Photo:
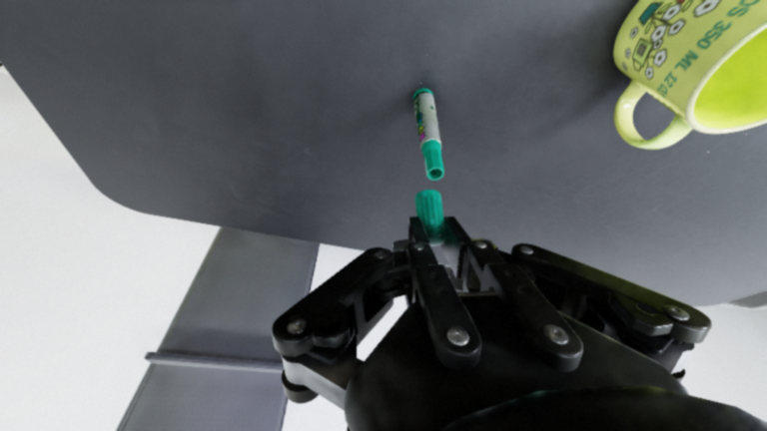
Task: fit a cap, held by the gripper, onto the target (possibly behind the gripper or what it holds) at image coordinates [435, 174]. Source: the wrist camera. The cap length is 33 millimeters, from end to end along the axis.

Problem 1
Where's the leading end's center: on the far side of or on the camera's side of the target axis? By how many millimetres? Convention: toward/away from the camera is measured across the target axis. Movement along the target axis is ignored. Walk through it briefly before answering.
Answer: Leading end at (427,197), target at (435,174)
Gap along the axis ≈ 26.0 mm
Pushed straight on, it lands at (424,170)
Its miss has a component of 5.0 px towards the camera
Scale that way ≈ 1.04 px/mm
Offset = 5.0 / 1.04 = 4.8 mm
Answer: Camera's side, 4.8 mm

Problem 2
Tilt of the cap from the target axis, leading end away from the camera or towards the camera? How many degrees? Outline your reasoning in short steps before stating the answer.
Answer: Leading end at (427,197)
30 mm back along its center line: (432,238)
If it were straight, that would be at (432,234)
The difference has a component of 4.4 px away from the camera
At about 0.98 px/mm, that's 4.4 / 0.98 = 4.5 mm
Its tail end leans asin(4.5 / 30) = 9° that way, so its leading end points towards the camera
Answer: Towards, 9°

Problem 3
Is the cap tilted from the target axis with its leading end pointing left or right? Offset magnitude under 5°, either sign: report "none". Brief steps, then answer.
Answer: Leading end at (427,197)
30 mm back along its center line: (432,238)
If it were straight, that would be at (432,234)
The difference has a component of 0.0 px left
At about 1.72 px/mm, that's 0.0 / 1.72 = 0.0 mm
Its tail end leans asin(0.0 / 30) = 0° that way
Answer: none

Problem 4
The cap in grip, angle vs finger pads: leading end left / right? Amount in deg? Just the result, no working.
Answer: Right, 1°

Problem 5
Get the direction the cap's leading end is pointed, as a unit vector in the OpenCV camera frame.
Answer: [-0.02, -0.85, 0.52]

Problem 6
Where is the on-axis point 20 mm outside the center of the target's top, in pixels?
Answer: (438,193)

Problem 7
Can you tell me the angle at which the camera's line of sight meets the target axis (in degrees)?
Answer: 42°

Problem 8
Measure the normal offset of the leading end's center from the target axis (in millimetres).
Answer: 9.0 mm
